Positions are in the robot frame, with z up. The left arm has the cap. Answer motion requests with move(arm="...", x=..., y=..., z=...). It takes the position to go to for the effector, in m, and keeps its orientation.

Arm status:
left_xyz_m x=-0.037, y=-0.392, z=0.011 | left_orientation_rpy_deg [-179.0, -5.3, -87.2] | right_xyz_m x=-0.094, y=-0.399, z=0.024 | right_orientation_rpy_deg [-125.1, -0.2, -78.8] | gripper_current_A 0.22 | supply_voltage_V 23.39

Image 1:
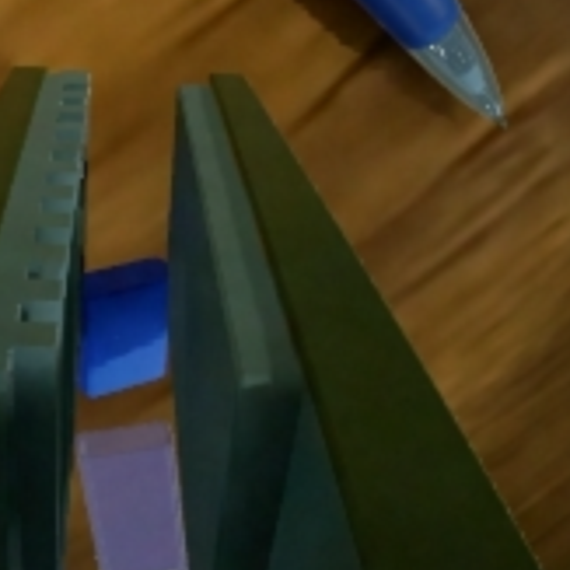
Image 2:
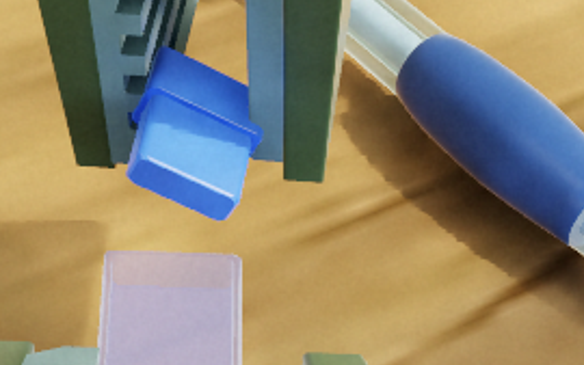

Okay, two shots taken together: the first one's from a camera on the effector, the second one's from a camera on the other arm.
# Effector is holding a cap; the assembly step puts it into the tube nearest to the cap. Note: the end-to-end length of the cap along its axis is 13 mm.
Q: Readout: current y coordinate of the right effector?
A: -0.399 m
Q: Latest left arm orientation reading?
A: [-179.0, -5.3, -87.2]
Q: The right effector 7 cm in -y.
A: move(arm="right", x=-0.094, y=-0.469, z=0.024)
